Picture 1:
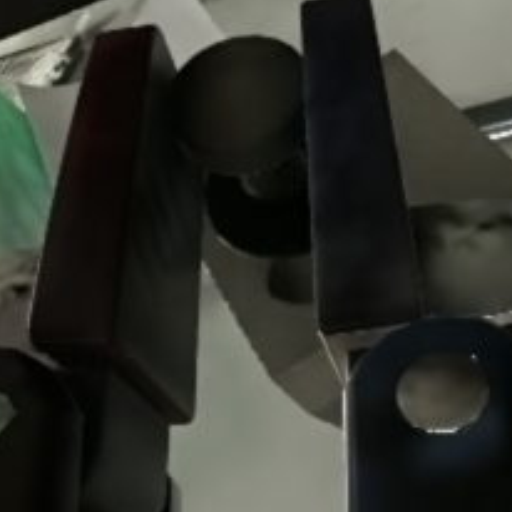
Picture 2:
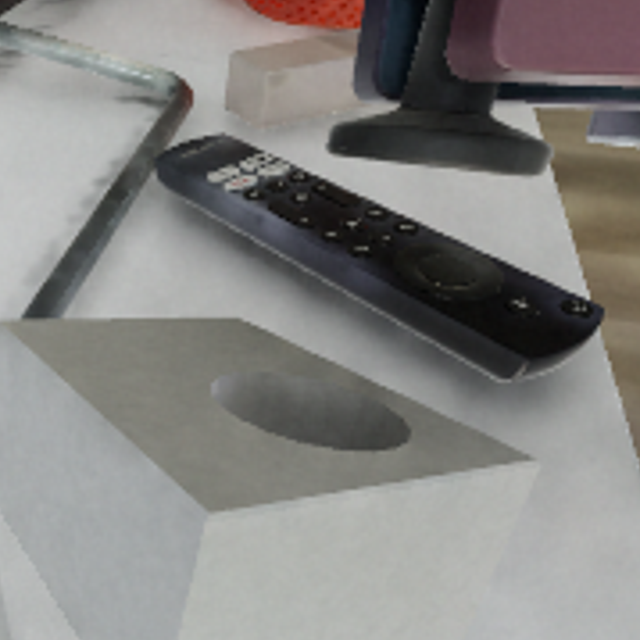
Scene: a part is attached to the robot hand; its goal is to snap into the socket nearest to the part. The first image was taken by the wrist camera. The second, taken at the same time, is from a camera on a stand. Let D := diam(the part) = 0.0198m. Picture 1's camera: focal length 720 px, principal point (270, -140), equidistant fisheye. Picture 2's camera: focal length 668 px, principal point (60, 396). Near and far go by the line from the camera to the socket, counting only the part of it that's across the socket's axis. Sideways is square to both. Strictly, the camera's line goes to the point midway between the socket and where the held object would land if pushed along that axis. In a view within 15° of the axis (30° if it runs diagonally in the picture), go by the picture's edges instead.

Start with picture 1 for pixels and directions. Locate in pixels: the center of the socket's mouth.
(310, 243)

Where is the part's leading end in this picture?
(285, 194)

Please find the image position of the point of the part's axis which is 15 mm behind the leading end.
(252, 126)

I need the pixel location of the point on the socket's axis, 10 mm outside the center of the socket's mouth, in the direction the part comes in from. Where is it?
(295, 214)

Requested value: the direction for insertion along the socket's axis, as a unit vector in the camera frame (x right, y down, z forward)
[0.26, 0.81, 0.52]

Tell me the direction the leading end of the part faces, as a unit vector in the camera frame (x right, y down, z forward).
[0.25, 0.82, 0.52]

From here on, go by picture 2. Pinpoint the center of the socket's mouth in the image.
(306, 406)

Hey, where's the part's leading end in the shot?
(427, 166)

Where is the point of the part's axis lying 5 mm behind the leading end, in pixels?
(443, 113)

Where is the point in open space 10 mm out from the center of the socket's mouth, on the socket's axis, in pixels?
(330, 321)

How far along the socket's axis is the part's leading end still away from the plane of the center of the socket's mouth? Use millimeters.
26 mm

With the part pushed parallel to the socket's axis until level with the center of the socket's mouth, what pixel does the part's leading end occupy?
(353, 405)

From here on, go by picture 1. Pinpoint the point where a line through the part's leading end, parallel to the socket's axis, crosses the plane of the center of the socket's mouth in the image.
(328, 274)

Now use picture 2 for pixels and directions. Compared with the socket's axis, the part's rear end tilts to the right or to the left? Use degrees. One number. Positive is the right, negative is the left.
-1

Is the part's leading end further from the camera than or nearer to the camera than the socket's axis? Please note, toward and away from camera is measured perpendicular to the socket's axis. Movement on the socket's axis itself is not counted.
Further
